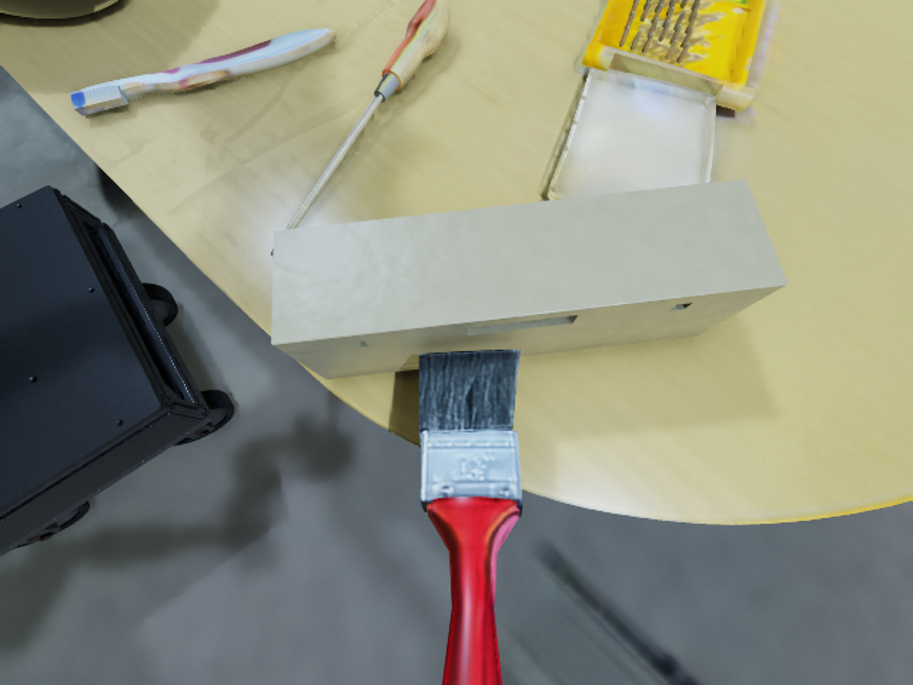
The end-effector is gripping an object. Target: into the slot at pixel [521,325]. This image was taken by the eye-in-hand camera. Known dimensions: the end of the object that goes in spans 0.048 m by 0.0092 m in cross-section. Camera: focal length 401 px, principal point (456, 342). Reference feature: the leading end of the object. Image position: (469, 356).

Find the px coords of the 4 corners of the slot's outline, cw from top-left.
(467, 327), (578, 314), (572, 323), (467, 335)
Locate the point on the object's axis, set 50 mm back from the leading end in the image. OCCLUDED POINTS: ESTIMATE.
(471, 455)
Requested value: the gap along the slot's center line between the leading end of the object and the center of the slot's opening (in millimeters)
7.6 mm
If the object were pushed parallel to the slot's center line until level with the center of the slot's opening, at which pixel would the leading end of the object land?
(467, 341)
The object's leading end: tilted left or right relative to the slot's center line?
right
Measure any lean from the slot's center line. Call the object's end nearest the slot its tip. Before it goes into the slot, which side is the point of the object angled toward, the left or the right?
It's angled toward the right.
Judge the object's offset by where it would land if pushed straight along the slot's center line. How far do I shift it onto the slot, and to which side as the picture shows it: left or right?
26.0 mm to the right
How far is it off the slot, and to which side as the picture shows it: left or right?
26.0 mm to the left
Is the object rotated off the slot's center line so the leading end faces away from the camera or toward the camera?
away
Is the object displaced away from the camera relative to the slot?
Yes
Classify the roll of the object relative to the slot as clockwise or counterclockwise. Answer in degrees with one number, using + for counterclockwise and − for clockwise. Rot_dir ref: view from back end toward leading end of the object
+2
